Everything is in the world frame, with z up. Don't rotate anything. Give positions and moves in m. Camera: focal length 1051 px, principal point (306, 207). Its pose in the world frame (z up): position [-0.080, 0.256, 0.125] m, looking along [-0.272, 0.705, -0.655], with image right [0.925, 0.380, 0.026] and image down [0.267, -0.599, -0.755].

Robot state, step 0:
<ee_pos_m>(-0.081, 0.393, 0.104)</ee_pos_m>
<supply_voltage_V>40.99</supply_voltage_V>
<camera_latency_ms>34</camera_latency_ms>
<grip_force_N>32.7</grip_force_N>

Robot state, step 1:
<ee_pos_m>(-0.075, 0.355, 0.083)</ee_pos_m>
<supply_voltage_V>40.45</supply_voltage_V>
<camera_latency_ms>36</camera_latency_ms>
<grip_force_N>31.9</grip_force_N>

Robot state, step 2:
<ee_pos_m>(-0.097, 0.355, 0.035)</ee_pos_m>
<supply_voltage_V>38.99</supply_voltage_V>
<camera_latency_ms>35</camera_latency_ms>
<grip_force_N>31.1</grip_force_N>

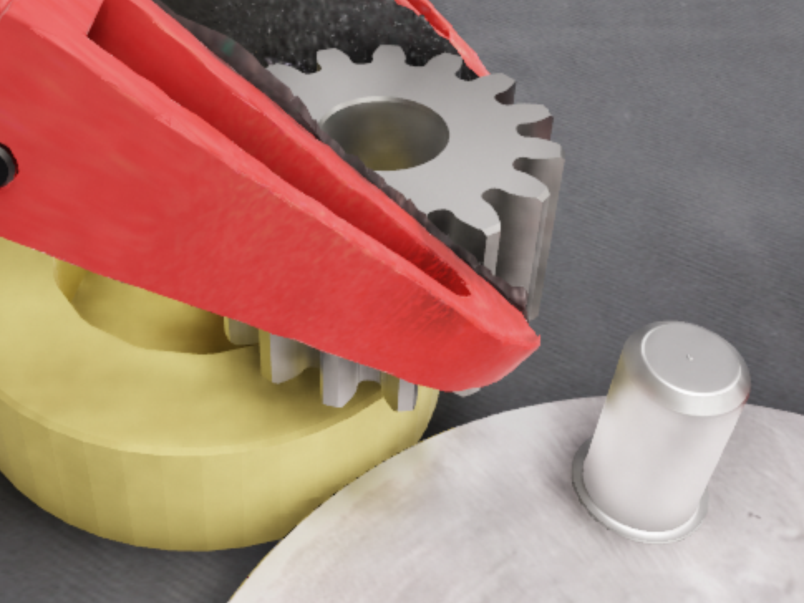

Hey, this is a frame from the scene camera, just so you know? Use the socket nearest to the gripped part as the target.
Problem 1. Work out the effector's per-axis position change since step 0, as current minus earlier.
(-0.016, -0.038, -0.069)

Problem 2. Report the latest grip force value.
31.1 N

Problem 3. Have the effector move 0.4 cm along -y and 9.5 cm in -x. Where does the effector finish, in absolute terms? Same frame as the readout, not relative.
(-0.192, 0.351, 0.035)

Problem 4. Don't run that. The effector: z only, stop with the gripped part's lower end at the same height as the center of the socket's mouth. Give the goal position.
(-0.097, 0.355, 0.032)
